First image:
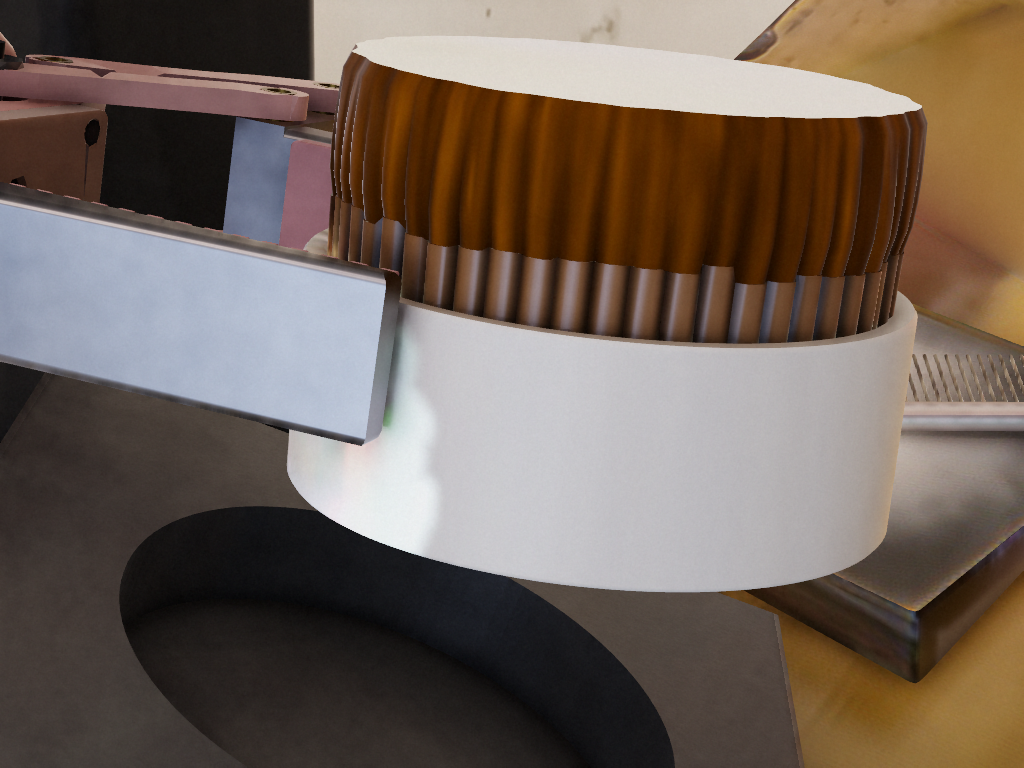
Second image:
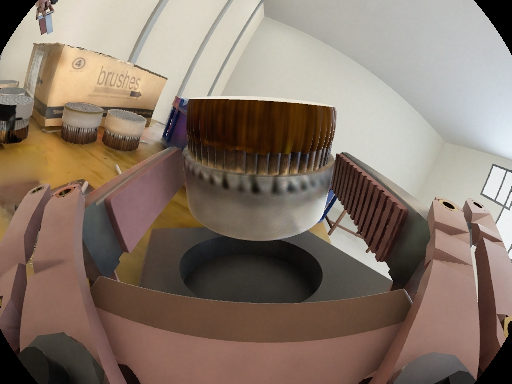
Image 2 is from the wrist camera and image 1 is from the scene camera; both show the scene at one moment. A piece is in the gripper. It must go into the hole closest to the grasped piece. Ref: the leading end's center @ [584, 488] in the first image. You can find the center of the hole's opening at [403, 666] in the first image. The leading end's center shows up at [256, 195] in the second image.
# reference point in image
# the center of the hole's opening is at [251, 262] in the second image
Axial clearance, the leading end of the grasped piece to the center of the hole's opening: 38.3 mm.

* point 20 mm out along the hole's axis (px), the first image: [452, 550]
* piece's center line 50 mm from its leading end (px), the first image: [624, 123]
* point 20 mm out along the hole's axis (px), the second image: [253, 232]
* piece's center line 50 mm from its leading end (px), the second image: [261, 110]
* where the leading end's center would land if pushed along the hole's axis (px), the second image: [252, 252]
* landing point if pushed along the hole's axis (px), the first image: [483, 715]

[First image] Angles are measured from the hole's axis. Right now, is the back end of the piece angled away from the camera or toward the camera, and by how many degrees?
Away from the camera, 5 degrees

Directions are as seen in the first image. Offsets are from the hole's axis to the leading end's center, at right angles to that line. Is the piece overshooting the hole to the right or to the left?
right

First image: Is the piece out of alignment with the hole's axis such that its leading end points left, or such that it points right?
right

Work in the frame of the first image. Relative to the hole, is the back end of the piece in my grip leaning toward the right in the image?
No

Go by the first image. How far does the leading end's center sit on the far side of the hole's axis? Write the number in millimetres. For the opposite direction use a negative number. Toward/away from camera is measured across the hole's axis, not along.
-4
